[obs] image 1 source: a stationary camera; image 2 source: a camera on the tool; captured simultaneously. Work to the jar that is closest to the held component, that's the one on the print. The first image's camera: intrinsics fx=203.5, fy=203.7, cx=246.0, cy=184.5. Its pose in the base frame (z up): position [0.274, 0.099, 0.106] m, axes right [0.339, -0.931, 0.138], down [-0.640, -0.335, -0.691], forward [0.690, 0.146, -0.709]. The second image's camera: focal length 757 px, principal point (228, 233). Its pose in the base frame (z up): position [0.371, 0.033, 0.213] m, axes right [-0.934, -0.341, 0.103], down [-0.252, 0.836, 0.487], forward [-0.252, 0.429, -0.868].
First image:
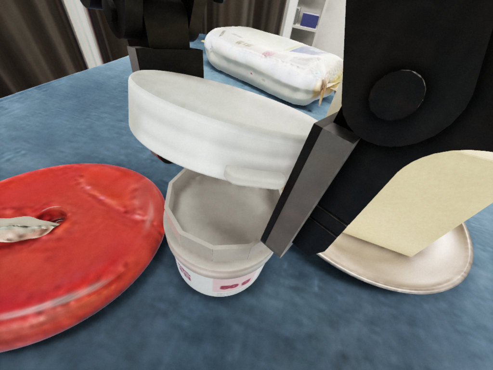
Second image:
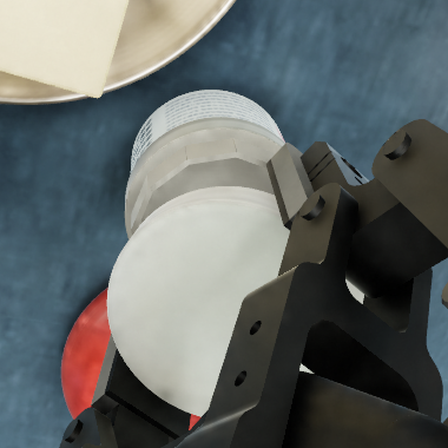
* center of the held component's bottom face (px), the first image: (230, 136)
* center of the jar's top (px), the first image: (227, 193)
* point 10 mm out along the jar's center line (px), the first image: (229, 175)
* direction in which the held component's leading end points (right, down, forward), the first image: [-0.27, 0.82, 0.49]
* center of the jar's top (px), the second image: (222, 237)
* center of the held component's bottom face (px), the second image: (232, 297)
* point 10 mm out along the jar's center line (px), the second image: (226, 257)
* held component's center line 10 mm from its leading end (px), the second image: (226, 317)
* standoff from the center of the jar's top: 25.2 mm
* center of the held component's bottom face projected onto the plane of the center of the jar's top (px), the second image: (221, 241)
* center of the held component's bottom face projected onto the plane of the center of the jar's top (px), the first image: (224, 193)

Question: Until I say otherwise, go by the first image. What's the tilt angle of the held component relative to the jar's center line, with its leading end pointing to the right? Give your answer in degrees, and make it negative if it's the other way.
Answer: -8

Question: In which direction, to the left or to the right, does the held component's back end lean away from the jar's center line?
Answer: right

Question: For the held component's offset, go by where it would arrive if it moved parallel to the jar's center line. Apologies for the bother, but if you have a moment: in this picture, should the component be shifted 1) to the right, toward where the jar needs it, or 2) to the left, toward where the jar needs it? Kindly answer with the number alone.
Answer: 1

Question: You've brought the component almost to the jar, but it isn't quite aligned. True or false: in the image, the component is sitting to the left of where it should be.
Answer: True

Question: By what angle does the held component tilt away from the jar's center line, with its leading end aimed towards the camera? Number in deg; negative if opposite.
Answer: 14

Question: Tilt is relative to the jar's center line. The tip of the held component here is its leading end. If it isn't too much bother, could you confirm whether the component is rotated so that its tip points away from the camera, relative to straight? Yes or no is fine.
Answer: No

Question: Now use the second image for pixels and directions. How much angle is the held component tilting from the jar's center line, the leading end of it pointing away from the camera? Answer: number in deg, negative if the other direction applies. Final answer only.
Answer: 11

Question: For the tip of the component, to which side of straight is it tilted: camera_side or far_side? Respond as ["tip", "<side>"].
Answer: ["tip", "far_side"]
